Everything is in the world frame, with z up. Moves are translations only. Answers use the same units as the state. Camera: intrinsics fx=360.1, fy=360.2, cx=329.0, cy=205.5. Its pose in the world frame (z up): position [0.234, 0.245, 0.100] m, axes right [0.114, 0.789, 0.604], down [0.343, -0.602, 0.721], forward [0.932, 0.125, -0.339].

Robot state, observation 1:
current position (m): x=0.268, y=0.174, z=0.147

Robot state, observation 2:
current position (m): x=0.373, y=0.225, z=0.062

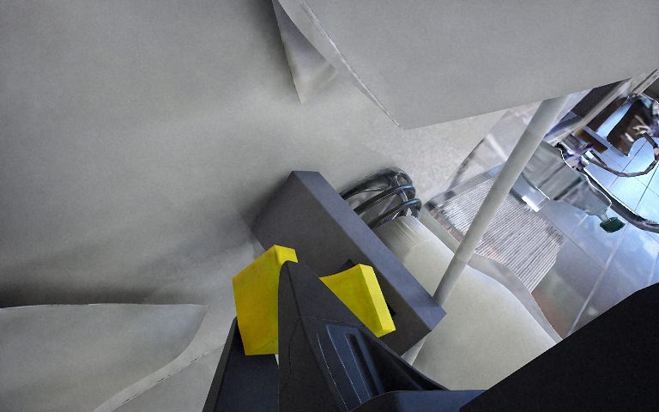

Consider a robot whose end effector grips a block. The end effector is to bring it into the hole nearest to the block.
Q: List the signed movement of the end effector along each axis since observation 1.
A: x=0.105, y=0.051, z=-0.085

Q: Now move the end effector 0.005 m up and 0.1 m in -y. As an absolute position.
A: x=0.373, y=0.125, z=0.067

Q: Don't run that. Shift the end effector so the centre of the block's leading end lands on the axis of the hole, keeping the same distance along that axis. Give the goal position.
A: x=0.379, y=0.216, z=0.056
